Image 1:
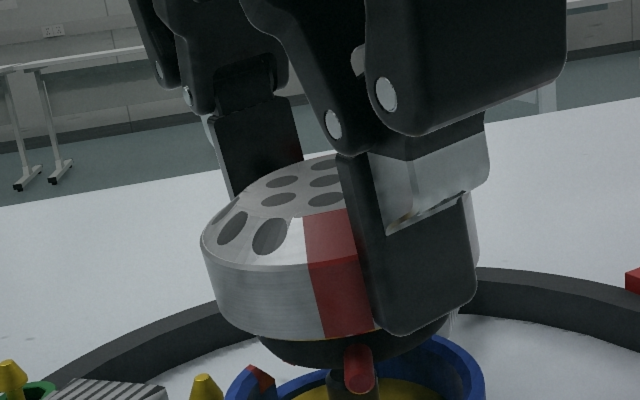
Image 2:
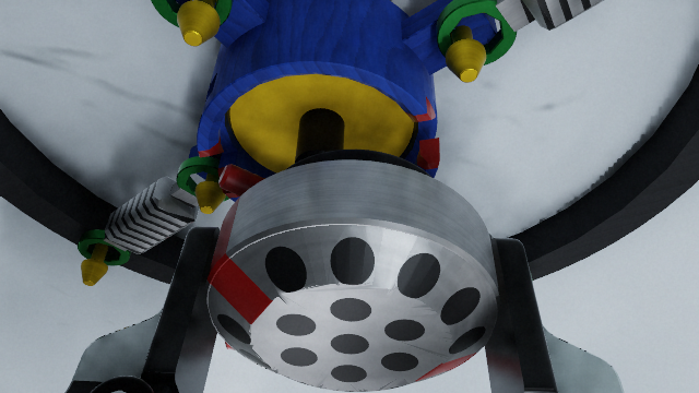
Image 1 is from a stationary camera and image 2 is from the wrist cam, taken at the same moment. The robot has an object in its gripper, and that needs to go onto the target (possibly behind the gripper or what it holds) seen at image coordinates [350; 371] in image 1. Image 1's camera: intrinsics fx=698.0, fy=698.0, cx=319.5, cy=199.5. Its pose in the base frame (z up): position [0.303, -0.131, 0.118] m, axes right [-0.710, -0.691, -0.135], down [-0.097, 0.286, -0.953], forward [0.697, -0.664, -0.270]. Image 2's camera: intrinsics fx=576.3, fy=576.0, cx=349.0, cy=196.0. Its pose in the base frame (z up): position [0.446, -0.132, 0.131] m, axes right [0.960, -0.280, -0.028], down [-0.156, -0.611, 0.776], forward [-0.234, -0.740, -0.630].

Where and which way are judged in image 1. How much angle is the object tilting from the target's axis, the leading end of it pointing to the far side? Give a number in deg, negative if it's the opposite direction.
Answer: 4
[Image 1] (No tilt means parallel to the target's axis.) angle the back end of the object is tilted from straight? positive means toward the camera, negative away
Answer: +4°
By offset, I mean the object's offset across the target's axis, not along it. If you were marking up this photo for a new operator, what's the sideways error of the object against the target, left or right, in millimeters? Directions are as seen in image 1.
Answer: Right, 3 mm
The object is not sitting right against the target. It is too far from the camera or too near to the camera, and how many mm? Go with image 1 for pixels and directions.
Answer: Too far from the camera, by 13 mm.
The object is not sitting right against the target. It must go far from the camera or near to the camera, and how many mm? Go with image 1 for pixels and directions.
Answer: Near to the camera, by 13 mm.
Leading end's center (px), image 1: (356, 313)
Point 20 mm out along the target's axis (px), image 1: (339, 292)
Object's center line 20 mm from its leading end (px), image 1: (339, 240)
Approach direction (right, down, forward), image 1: [0.13, 0.95, 0.27]
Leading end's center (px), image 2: (356, 219)
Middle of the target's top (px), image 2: (318, 170)
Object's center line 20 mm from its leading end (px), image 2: (352, 284)
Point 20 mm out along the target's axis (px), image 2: (312, 236)
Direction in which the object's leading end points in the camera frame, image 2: [0.05, -0.71, 0.71]
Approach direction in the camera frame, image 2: [0.03, -0.78, 0.63]
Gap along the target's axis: 8 mm
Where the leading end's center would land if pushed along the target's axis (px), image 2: (356, 194)
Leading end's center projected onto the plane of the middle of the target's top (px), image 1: (360, 343)
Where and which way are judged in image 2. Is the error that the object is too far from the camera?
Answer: Yes
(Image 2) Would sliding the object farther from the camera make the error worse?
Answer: Yes
